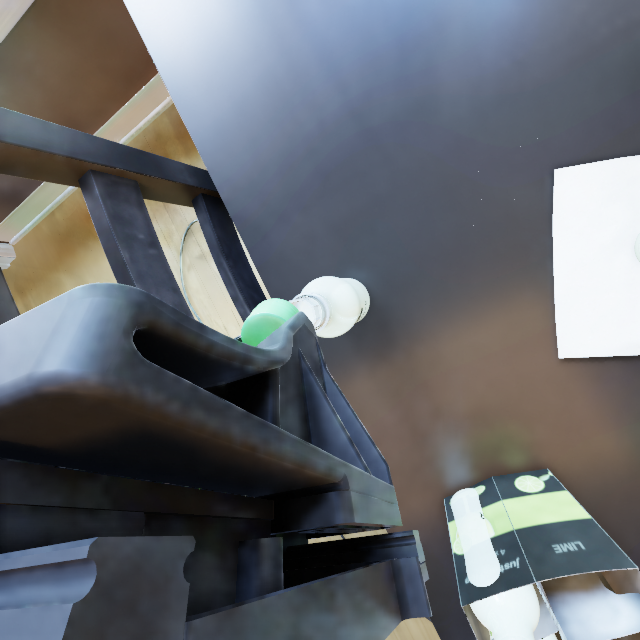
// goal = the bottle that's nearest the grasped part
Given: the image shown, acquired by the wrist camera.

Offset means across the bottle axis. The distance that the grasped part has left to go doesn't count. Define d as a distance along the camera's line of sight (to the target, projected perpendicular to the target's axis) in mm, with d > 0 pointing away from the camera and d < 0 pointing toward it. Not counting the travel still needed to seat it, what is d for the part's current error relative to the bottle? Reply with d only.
2

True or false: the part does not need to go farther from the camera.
True

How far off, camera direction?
2 mm too far from the camera.

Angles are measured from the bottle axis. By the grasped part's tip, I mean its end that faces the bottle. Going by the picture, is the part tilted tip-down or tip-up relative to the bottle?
tip-up

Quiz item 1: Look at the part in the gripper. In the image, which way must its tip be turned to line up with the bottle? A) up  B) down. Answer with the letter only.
B

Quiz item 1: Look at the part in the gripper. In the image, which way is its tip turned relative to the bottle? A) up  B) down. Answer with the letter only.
A
